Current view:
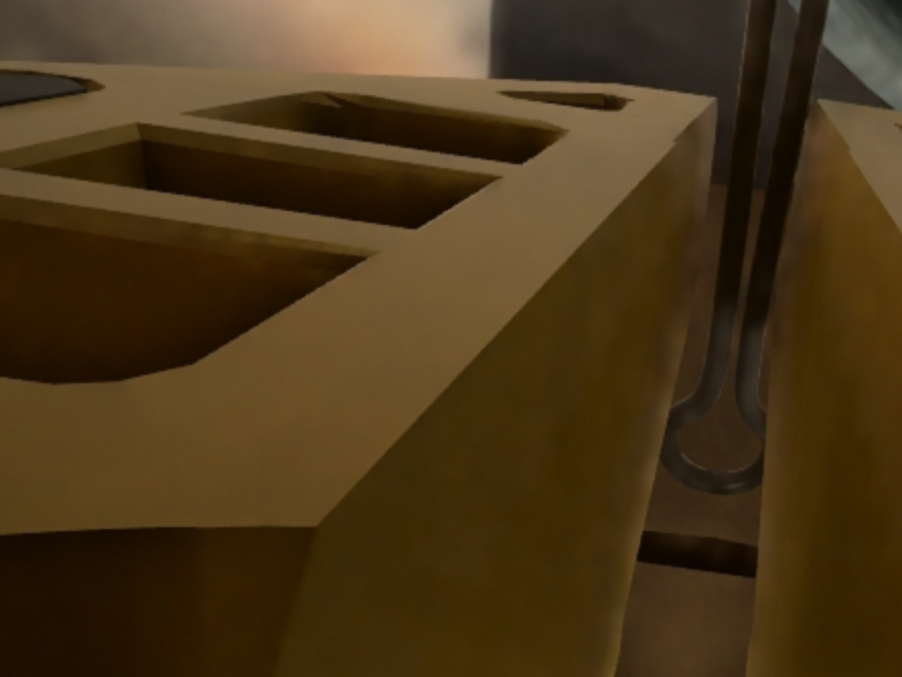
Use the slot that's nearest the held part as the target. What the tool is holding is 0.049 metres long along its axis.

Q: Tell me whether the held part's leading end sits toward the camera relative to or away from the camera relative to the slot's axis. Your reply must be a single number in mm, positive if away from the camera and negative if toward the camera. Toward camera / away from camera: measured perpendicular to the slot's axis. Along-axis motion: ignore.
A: -2.8

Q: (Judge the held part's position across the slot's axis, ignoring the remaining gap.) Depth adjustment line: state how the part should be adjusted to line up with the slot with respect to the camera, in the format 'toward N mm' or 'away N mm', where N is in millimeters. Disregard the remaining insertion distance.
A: away 2.8 mm

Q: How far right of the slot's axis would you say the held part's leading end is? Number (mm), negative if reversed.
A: 0.3

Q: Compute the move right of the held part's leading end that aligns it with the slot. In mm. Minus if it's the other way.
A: -0.3

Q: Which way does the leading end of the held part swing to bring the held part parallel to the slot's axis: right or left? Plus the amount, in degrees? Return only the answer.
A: right, 0.7 degrees

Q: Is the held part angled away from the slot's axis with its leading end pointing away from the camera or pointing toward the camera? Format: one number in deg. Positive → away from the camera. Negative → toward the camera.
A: 0.3

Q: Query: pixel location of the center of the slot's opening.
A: (698, 552)

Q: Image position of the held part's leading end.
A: (712, 491)

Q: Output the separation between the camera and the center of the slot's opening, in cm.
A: 9.7 cm

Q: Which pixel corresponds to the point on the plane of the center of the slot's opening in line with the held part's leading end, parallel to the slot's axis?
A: (699, 585)

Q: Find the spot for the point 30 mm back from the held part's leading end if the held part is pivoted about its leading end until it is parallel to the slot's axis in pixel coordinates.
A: (767, 81)

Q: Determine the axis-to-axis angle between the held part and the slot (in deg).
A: 0.8 degrees
